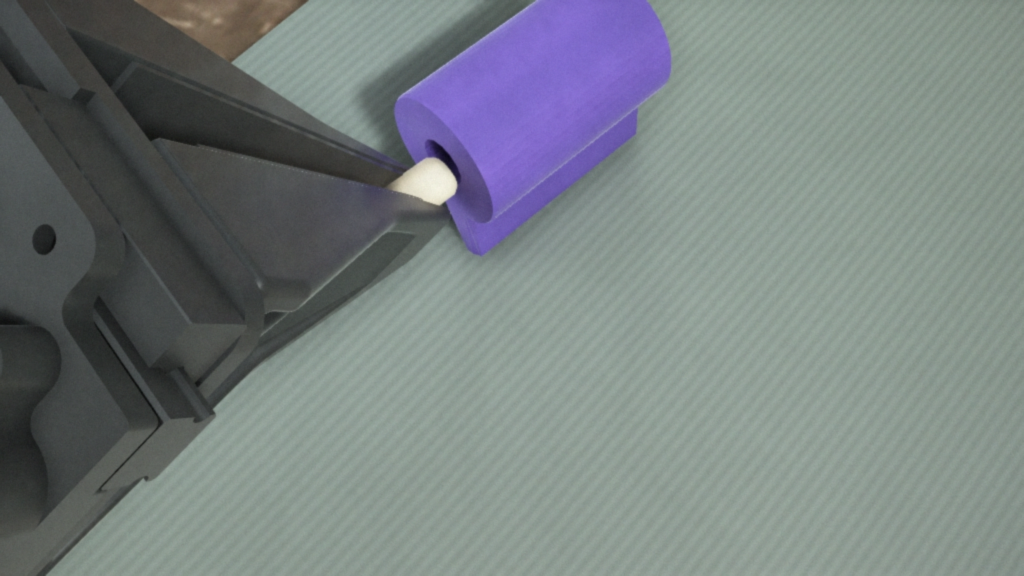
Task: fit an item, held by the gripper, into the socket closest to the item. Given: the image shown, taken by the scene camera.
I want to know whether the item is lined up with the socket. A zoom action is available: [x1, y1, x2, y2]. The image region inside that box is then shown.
[380, 130, 490, 240]
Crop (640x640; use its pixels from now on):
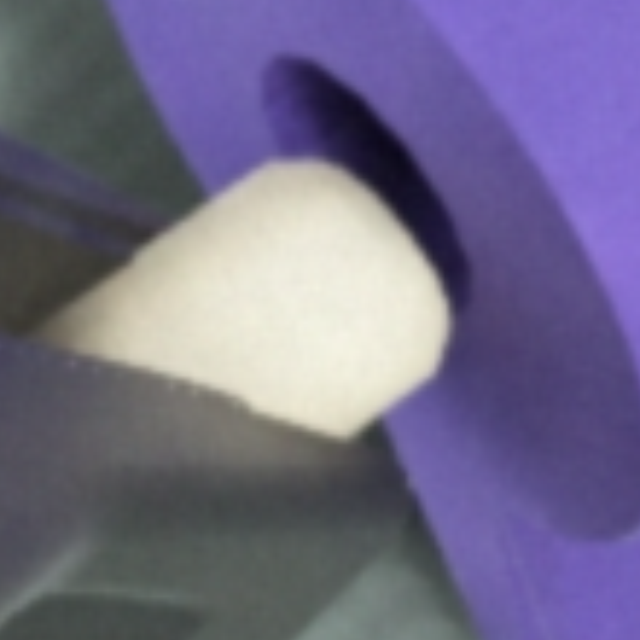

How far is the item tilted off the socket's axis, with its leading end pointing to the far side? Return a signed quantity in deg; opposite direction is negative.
-0.2

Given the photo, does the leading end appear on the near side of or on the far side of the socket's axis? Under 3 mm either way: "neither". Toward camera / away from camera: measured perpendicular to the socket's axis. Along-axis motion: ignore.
neither
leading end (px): (389, 243)
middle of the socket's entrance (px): (364, 187)
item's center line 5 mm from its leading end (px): (260, 336)
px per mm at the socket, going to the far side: 10.9
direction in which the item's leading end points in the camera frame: [0.75, -0.59, 0.30]
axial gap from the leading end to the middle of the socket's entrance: 1 mm
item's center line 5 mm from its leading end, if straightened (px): (262, 338)
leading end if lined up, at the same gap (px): (349, 198)
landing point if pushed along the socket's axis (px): (404, 232)
